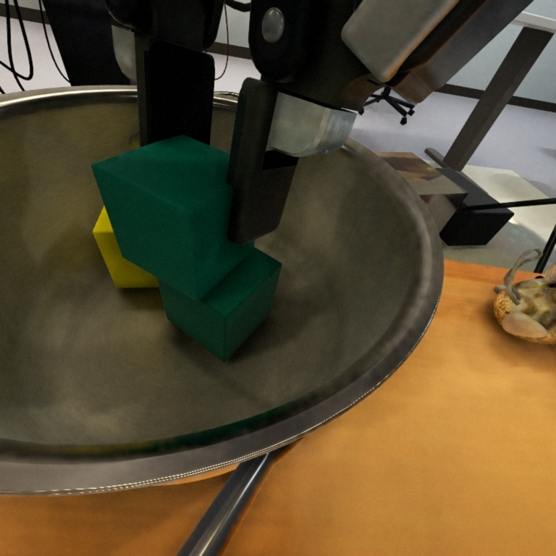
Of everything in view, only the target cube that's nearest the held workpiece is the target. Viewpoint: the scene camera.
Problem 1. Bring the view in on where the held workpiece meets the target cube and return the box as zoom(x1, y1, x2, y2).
zoom(0, 60, 340, 400)
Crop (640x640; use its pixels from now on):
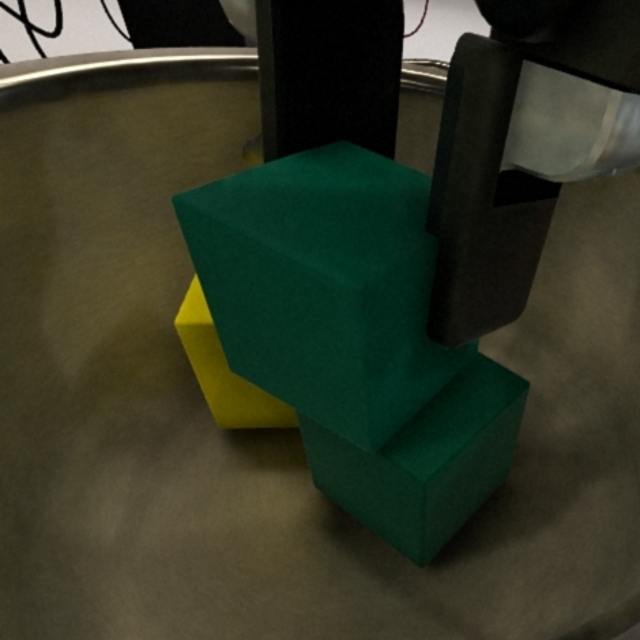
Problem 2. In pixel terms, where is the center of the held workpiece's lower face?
(362, 362)
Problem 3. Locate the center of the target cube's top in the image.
(416, 383)
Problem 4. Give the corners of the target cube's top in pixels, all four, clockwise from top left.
(286, 386), (411, 309), (533, 381), (424, 484)
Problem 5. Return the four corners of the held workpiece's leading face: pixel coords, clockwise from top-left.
(228, 371), (354, 292), (478, 354), (373, 456)
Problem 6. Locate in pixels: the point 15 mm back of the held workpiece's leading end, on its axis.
(355, 289)
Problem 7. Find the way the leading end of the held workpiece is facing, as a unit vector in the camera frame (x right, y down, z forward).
[-0.16, 0.68, 0.72]
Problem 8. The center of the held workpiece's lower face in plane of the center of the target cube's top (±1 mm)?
yes
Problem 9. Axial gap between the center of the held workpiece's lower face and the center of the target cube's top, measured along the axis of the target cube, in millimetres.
1 mm
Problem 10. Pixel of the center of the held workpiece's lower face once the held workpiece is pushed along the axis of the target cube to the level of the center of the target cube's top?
(362, 365)
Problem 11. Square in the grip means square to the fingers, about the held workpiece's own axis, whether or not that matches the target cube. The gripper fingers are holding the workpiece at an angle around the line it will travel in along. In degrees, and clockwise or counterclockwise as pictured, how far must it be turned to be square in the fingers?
7 degrees, clockwise
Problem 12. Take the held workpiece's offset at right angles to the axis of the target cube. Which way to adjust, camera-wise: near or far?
Near.
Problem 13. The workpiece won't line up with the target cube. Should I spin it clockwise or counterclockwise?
Spin it 5° clockwise.
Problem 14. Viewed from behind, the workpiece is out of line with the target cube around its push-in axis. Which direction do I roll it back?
Clockwise
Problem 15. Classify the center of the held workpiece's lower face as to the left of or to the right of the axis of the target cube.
left
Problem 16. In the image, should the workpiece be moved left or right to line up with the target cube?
Right
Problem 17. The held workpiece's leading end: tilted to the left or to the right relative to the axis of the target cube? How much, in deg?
0°
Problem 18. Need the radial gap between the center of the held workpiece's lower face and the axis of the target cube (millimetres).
10
